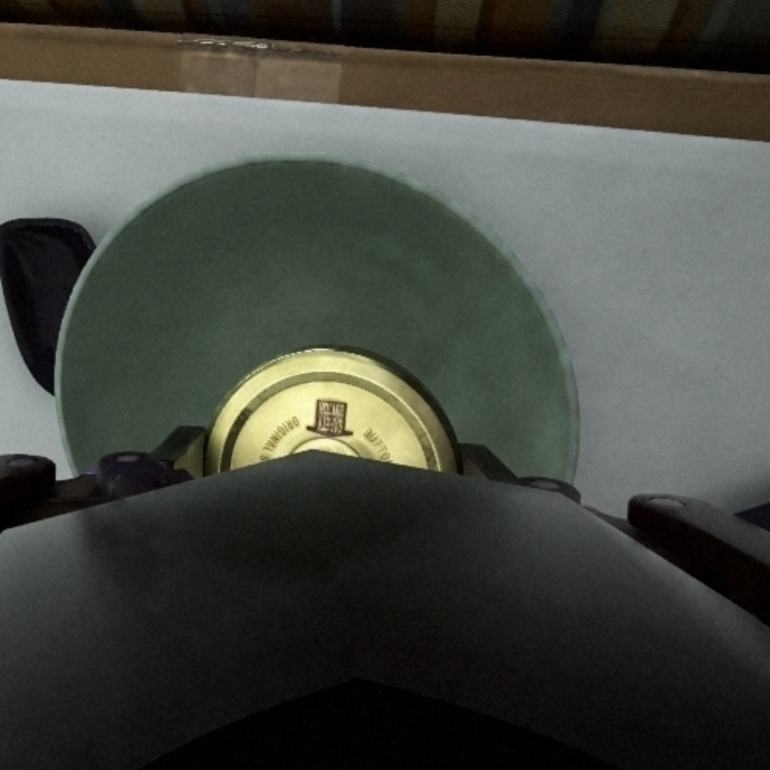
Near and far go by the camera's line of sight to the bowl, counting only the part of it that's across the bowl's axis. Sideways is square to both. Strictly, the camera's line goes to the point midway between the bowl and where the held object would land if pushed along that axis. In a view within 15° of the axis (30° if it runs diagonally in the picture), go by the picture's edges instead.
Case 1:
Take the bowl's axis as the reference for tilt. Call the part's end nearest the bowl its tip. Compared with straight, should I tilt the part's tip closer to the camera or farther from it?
Closer to the camera.
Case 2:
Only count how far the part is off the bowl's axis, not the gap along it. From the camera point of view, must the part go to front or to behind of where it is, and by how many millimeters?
To front, 1.1 mm
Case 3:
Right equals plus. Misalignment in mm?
15.0 mm
